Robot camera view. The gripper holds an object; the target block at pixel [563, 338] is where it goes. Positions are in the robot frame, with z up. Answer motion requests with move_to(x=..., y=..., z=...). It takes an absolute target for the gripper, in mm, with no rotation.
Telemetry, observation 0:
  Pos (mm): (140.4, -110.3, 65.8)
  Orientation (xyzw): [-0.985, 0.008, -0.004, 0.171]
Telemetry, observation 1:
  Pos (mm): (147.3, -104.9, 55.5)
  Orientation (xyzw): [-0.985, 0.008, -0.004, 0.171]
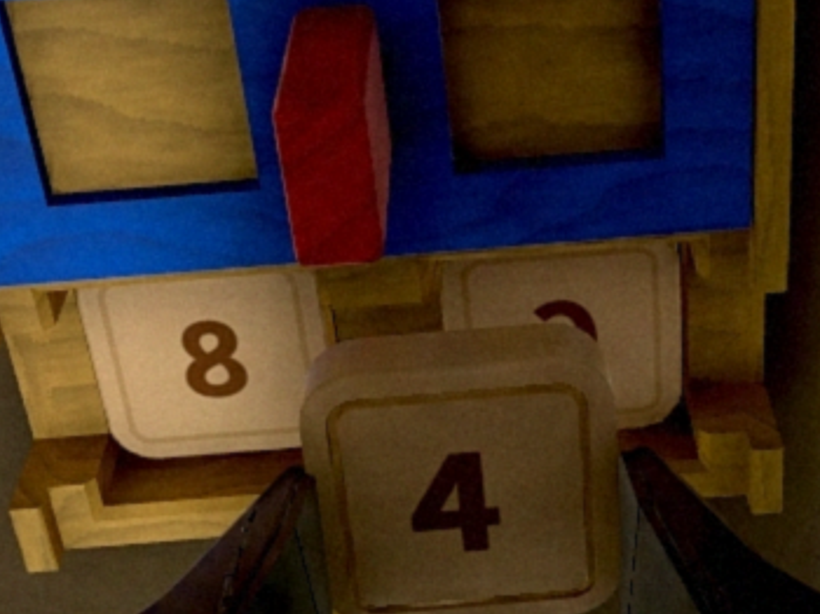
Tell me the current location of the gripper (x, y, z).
(147.3, -104.9, 55.5)
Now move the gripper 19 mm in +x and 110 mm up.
move_to(x=166.3, y=-104.9, z=165.5)
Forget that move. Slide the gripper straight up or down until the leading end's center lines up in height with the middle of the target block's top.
move_to(x=147.3, y=-104.9, z=16.6)
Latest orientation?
[-0.985, 0.008, -0.004, 0.171]
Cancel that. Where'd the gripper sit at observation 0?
(140.4, -110.3, 65.8)
